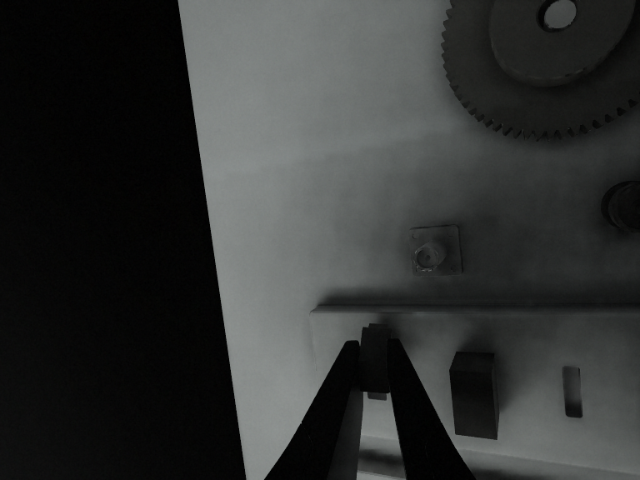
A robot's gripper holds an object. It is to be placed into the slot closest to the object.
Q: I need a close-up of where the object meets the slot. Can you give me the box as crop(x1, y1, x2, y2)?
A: crop(270, 250, 450, 430)
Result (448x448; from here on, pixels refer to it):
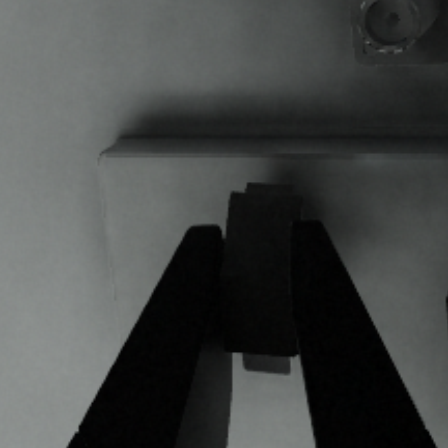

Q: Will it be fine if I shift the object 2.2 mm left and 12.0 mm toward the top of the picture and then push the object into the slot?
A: No. That move goes the wrong way. Swing the object's back end 14° left and 3° toward the bottom of the picture, pivoting on its leading end. Turn it 6° counterclockwise, as seen from its back end. Shift the object 2.2 mm left and 12.0 mm toward the bottom of the picture. Then guide it straight in.

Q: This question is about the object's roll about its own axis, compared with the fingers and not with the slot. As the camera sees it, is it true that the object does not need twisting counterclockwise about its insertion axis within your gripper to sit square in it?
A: No

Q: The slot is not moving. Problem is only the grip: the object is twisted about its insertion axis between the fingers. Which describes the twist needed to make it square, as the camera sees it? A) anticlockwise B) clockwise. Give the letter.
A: A

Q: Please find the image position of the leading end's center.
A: (269, 245)

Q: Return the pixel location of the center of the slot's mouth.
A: (260, 311)

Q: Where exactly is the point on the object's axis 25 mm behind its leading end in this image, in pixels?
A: (258, 314)

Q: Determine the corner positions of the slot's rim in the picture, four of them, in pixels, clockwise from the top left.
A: (229, 247), (277, 250), (291, 375), (243, 370)

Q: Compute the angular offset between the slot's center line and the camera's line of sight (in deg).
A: 31°

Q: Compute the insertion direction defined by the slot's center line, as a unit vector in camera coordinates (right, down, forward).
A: [0.43, -0.13, 0.89]

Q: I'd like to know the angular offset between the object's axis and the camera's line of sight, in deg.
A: 20°

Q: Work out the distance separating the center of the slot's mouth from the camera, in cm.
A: 16.8 cm

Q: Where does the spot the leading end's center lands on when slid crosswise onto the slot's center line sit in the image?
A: (254, 319)

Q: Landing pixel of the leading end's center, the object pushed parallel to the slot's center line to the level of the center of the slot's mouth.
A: (275, 238)

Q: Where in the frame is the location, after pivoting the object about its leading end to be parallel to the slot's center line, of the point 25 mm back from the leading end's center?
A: (209, 317)
